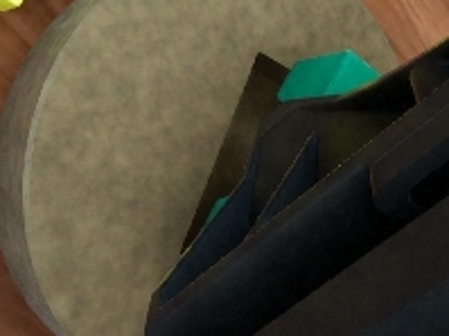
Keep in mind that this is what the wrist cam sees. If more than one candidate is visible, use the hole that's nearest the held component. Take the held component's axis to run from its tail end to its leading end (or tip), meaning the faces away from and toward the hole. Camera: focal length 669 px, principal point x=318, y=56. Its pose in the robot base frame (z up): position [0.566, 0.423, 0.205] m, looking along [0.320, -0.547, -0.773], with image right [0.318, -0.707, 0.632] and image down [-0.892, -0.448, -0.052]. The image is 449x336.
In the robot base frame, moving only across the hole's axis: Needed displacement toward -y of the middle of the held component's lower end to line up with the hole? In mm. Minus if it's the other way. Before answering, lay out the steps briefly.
Move toward the bottom of the picture ≈ -0.3 mm, along [-0.97, -0.25, 0.00]
Move away from the viewer ≈ -3.3 mm, along [0.25, -0.97, 0.00]
y: -0.3 × -0.25 + -3.3 × -0.97 = 3.3 mm
So: -3.3

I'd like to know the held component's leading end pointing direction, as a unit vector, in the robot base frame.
[0.02, -0.14, -0.99]

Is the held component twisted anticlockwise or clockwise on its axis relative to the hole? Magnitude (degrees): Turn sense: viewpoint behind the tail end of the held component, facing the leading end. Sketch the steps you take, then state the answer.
Across its leading end, its midline runs from x=234, y=266 to x=330, y=86
Matched to the hole, that would run from x=248, y=272 to x=318, y=78
So it's rolled about 9° clockwise
So: 9 degrees clockwise

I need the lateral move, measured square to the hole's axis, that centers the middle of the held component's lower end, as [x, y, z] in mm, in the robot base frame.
[-0.5, 3.3, 0.0]

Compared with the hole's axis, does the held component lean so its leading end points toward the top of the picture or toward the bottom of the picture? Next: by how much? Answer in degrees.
1 degree down

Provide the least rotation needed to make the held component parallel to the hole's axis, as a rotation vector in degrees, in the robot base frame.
[8, 1, 0]

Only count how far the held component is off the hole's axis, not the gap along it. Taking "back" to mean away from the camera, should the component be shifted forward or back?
forward

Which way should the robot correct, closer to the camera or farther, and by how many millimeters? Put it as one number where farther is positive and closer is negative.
-3.3 mm

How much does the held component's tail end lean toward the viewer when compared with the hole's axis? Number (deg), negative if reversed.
8

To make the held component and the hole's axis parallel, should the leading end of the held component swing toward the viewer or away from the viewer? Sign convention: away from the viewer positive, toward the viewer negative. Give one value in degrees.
-8

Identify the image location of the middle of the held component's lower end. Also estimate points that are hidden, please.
x=285, y=171

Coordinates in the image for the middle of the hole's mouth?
x=262, y=167

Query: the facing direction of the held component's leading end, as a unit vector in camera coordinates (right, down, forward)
[-0.52, 0.10, 0.85]

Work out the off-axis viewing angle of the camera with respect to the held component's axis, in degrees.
29

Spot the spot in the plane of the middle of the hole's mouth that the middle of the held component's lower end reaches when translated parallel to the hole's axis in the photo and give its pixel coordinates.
x=270, y=169

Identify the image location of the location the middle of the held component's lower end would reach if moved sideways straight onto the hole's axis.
x=276, y=168
